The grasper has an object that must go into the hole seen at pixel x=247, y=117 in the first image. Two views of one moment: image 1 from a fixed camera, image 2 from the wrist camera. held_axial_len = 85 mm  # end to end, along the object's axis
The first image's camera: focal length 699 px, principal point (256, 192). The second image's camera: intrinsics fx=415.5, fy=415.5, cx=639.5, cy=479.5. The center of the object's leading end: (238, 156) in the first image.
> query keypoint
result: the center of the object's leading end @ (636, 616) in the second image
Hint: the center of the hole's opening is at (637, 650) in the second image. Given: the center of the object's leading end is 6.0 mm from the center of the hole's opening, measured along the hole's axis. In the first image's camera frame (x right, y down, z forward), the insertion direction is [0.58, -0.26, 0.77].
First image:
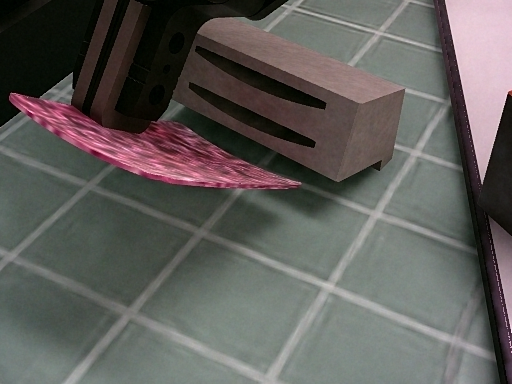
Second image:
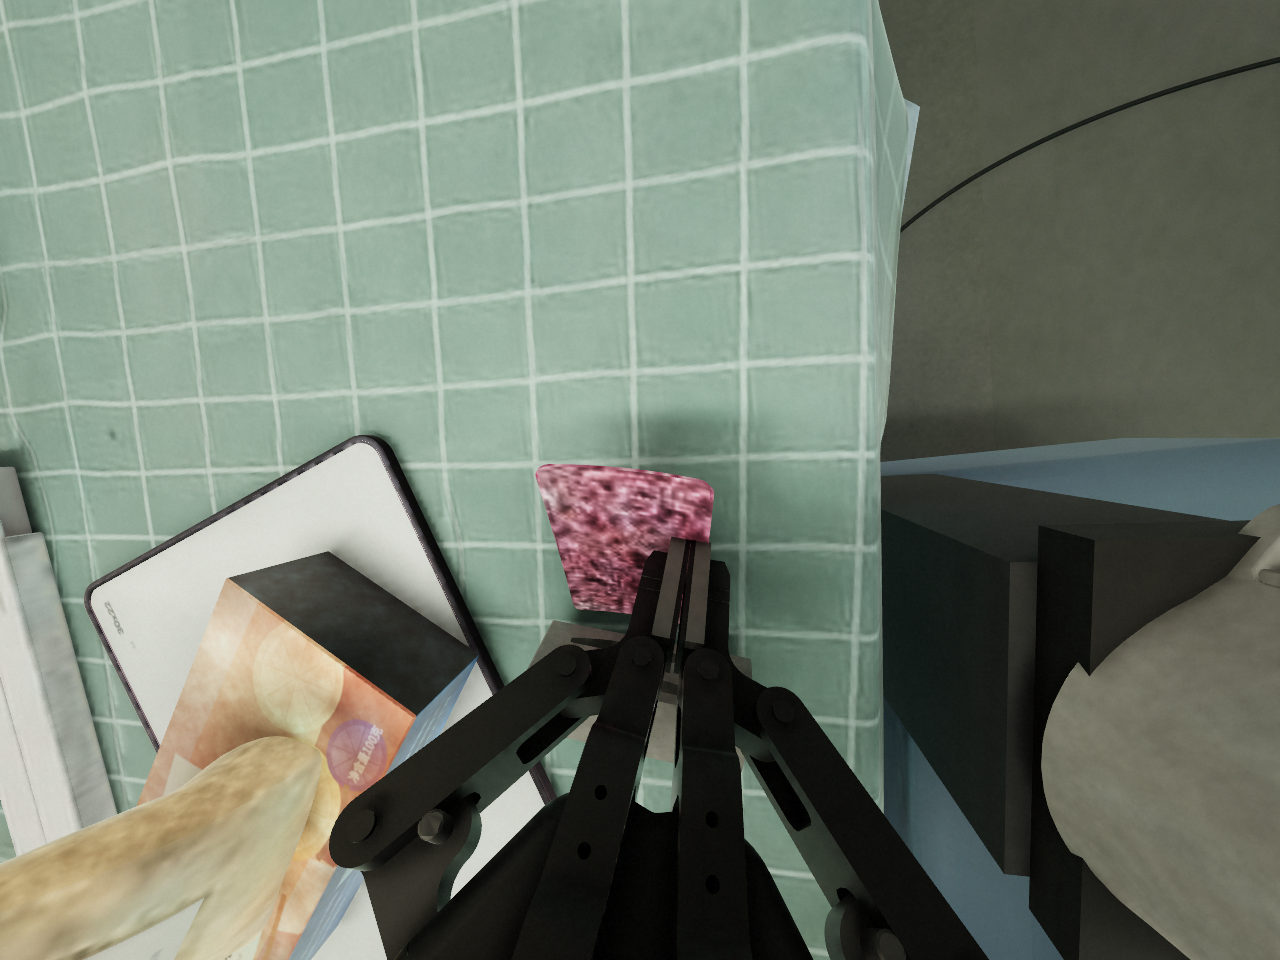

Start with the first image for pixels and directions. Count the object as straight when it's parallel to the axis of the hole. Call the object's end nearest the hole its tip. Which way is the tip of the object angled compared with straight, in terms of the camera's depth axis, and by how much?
Away from the camera, 14°
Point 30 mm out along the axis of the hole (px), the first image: (193, 133)
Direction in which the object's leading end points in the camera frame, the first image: [0.45, 0.01, 0.90]
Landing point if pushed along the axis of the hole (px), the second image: (635, 626)
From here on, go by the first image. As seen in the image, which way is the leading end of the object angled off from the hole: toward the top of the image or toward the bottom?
bottom
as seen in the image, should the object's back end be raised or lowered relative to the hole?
it should be lowered.
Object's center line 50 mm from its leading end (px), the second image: (628, 545)
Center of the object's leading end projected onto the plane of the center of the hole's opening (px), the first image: (248, 152)
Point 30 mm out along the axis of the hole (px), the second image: (642, 593)
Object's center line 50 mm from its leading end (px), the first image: (158, 147)
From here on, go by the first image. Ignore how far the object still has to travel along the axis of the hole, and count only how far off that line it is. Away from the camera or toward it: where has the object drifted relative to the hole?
Away from it
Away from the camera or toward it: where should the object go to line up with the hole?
Toward it
